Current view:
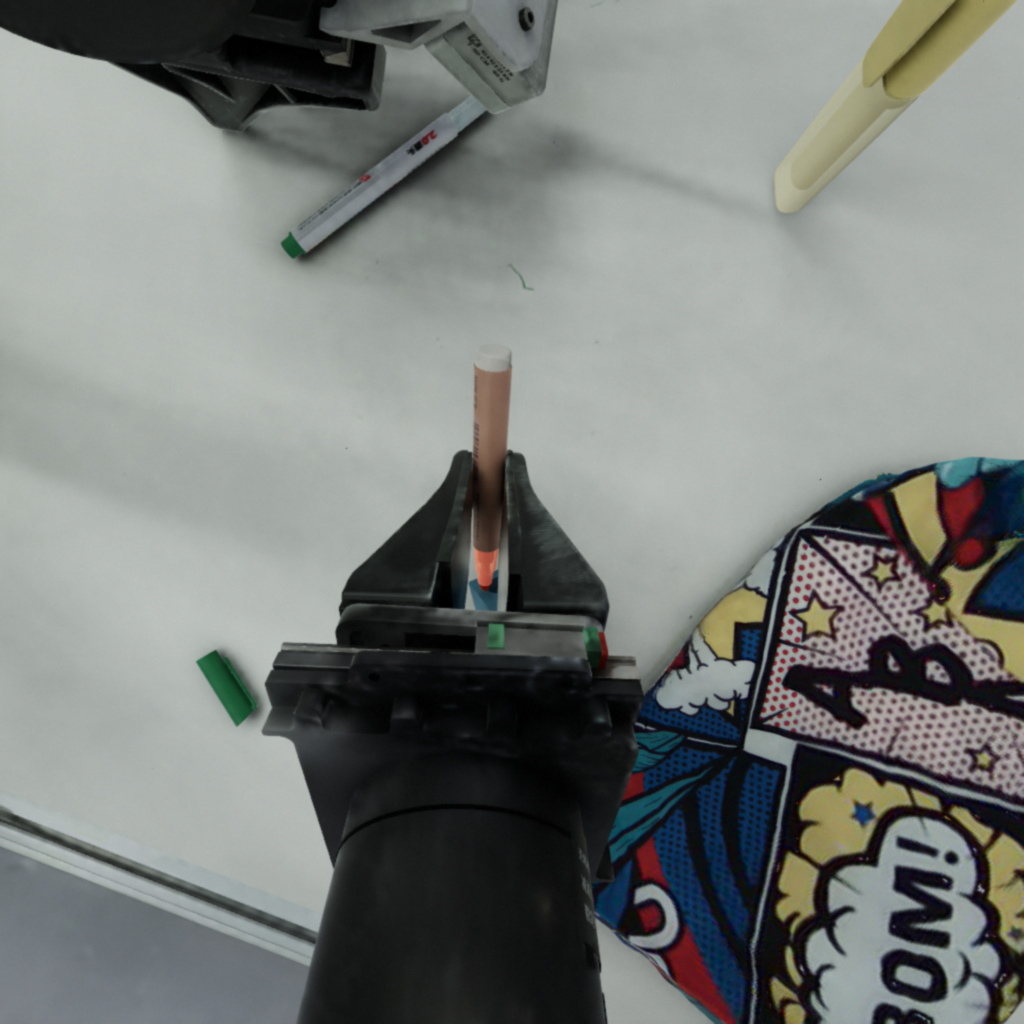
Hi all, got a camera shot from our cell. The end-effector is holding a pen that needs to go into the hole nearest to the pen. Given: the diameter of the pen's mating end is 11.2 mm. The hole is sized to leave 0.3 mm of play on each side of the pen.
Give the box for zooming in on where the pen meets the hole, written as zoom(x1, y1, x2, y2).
zoom(420, 520, 550, 650)
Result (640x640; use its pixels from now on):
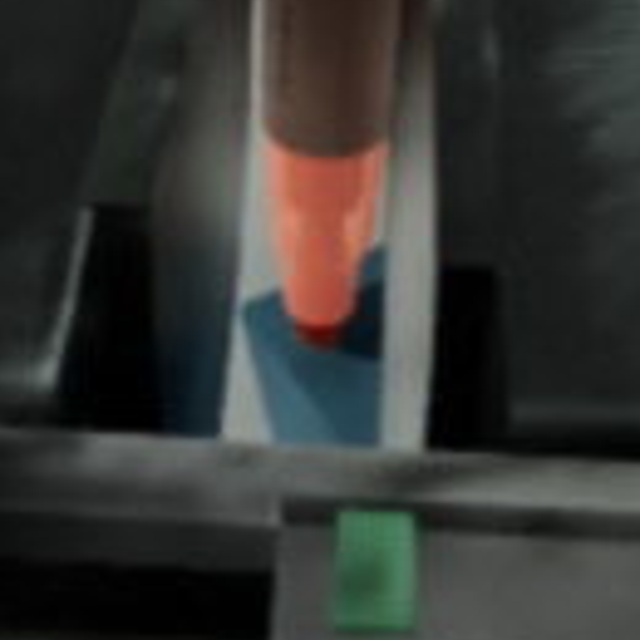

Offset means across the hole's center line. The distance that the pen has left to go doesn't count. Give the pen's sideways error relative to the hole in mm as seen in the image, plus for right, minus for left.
-7 mm

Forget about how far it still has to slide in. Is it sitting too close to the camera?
Yes

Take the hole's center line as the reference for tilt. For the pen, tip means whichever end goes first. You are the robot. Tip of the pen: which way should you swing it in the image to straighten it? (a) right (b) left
a

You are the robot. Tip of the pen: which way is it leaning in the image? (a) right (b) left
b

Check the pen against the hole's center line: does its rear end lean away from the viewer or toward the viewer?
toward

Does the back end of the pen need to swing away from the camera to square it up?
Yes

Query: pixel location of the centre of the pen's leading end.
[319, 347]

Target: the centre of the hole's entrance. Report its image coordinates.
[391, 317]

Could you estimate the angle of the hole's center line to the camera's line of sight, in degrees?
54 degrees

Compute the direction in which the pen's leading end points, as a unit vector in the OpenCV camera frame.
[-0.06, 0.80, 0.60]

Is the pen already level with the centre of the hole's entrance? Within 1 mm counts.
yes

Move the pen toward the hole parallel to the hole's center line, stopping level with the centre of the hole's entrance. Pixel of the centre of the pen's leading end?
[320, 353]
